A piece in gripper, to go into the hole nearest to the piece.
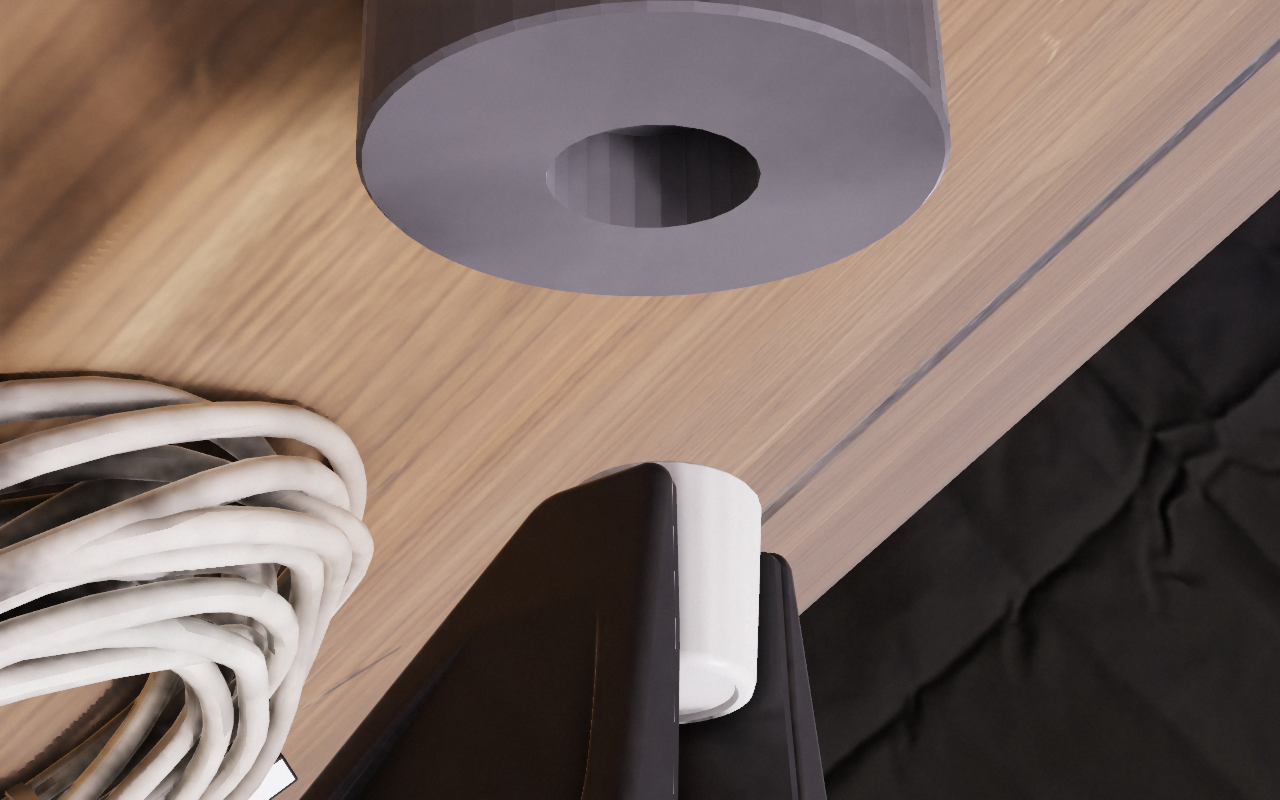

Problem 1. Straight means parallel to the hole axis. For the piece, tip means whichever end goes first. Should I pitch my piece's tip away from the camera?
No.
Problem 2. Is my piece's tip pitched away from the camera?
Yes.
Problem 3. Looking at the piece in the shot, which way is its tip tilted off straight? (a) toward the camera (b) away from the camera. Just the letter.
b
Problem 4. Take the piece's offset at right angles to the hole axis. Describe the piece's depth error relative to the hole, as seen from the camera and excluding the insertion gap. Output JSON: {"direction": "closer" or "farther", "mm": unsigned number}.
{"direction": "farther", "mm": 2}
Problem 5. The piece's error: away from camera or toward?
Away from the camera.
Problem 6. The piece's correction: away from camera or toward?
Toward the camera.
